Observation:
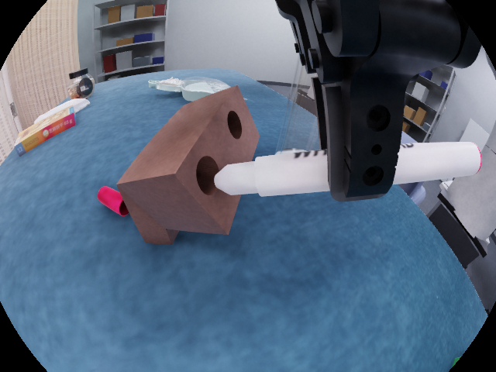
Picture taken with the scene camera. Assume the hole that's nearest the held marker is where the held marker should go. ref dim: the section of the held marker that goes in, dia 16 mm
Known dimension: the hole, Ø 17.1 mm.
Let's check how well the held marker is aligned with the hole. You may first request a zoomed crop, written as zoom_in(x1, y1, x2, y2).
zoom_in(180, 90, 360, 270)
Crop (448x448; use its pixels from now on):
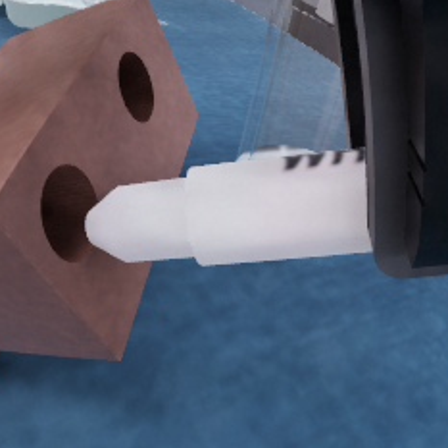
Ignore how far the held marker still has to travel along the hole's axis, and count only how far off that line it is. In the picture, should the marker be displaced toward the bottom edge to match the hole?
No
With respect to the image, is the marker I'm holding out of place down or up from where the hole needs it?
down
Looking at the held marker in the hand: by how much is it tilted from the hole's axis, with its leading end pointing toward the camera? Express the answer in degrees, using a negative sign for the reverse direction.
8
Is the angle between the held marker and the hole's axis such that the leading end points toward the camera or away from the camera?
Toward
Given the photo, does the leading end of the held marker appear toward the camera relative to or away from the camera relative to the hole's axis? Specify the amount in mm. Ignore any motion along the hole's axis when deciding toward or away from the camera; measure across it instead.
Away, 3 mm
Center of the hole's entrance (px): [72, 213]
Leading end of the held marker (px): [93, 227]
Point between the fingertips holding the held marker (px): [427, 174]
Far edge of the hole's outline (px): [99, 211]
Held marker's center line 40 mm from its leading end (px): [327, 202]
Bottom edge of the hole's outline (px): [78, 262]
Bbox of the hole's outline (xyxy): [40, 164, 99, 263]
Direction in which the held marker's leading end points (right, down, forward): [-0.95, 0.09, 0.30]
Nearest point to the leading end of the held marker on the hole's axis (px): [82, 212]
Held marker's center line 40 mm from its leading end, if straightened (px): [326, 205]
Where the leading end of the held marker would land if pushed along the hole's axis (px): [83, 228]
